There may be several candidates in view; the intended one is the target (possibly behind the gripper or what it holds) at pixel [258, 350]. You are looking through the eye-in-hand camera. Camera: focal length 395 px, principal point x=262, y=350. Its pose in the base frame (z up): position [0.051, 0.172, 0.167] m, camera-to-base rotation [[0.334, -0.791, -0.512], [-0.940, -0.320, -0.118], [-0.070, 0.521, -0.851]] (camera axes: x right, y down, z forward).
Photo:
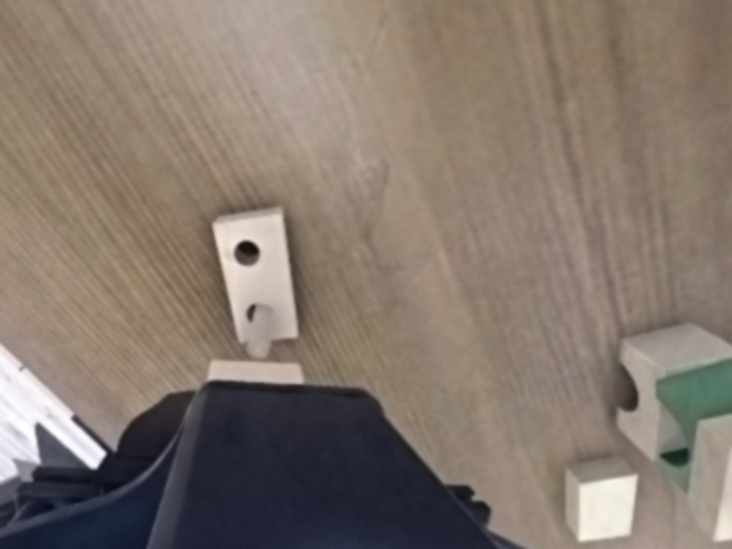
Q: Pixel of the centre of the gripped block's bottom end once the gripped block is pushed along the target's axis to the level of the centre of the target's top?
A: x=259, y=355
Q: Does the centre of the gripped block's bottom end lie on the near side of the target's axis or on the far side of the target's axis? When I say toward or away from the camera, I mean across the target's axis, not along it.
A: Far side
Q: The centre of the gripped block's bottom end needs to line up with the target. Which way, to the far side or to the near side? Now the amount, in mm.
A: 2.5 mm to the near side
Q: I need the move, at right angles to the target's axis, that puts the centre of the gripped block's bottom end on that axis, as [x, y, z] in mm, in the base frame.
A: [2.3, 1.3, 0.0]
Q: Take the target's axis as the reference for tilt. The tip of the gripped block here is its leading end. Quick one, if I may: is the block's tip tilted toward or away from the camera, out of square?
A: Away
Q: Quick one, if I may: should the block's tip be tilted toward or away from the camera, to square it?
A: Toward
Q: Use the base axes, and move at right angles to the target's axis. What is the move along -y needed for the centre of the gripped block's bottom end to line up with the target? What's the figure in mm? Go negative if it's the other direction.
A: -1.3
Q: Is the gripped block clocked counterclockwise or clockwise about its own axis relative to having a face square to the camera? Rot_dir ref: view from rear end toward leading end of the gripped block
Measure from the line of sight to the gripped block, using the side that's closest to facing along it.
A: Clockwise
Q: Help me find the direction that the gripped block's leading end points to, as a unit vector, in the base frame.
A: [-0.10, 0.08, -0.99]
